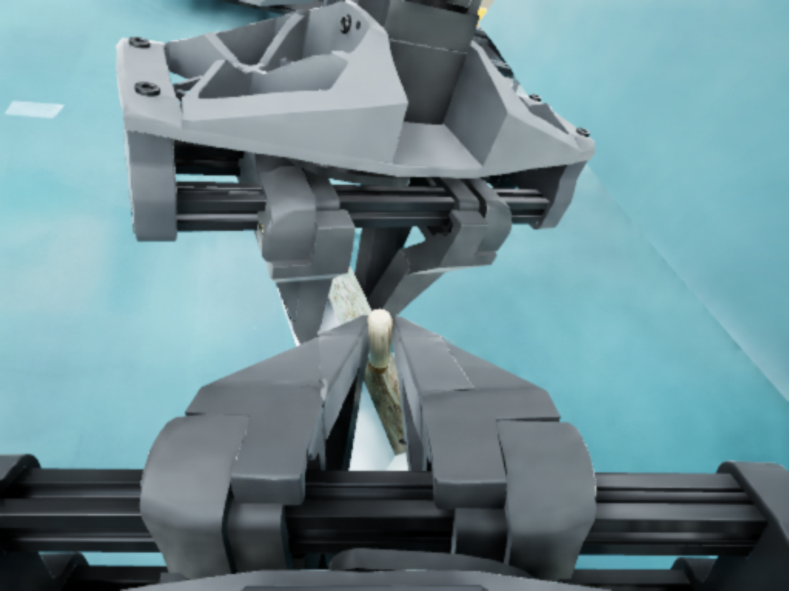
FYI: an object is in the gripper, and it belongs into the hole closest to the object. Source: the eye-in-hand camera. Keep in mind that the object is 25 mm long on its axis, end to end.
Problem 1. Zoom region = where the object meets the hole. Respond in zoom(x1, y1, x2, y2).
zoom(310, 250, 470, 410)
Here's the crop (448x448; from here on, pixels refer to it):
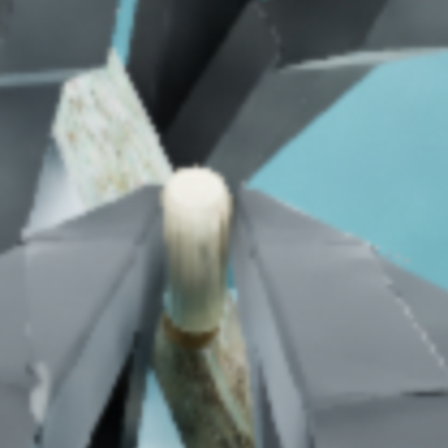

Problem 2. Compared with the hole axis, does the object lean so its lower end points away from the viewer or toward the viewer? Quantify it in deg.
7 degrees away

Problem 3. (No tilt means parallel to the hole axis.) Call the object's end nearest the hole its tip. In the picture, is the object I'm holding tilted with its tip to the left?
No
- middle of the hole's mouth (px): (190, 323)
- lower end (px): (196, 314)
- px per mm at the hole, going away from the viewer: 5.8
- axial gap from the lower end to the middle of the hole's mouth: 4.3 mm
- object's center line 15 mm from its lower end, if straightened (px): (230, 239)
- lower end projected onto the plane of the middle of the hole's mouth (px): (188, 334)
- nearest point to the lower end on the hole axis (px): (199, 303)
